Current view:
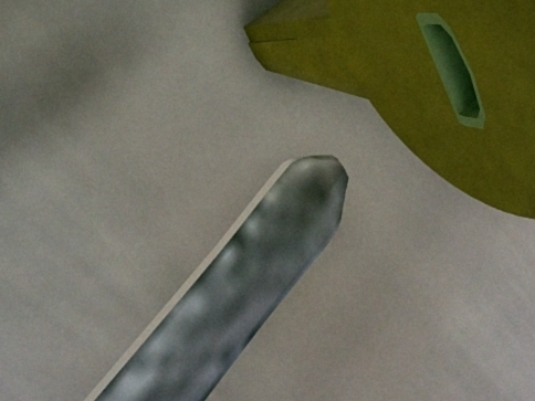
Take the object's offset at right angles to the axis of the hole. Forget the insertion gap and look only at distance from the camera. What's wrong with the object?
Too far from the camera.

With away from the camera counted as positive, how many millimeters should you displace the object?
-2.0 mm

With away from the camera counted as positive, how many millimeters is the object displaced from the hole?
2.0 mm

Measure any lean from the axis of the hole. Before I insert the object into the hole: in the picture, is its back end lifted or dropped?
Dropped

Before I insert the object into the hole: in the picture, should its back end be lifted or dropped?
Lifted

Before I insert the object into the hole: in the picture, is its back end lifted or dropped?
Dropped

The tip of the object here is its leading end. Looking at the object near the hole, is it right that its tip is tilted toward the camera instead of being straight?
No
